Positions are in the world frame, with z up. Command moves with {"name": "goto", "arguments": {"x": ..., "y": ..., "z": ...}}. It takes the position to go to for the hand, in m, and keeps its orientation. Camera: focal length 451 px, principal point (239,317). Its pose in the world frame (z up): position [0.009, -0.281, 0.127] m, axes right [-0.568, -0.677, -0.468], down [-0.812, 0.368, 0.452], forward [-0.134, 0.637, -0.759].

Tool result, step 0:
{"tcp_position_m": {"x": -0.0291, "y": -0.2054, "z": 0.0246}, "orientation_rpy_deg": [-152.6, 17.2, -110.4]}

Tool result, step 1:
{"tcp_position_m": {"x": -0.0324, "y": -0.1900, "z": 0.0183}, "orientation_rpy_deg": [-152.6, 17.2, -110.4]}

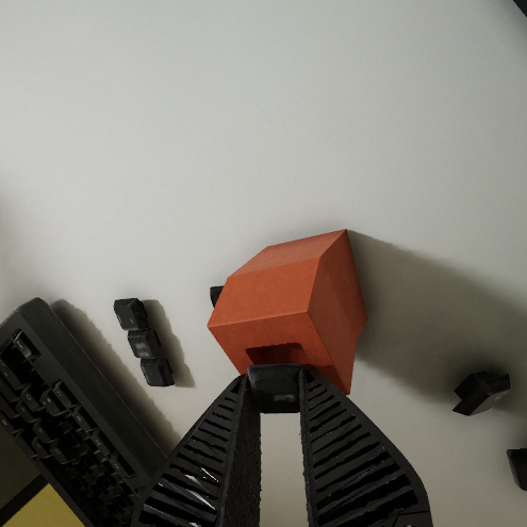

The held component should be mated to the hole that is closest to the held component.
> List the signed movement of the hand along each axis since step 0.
{"x": -0.0033, "y": 0.0154, "z": -0.0063}
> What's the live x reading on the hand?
-0.0324
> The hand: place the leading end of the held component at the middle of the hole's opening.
{"name": "goto", "arguments": {"x": -0.0308, "y": -0.1904, "z": 0.0146}}
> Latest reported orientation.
[-152.6, 17.2, -110.4]
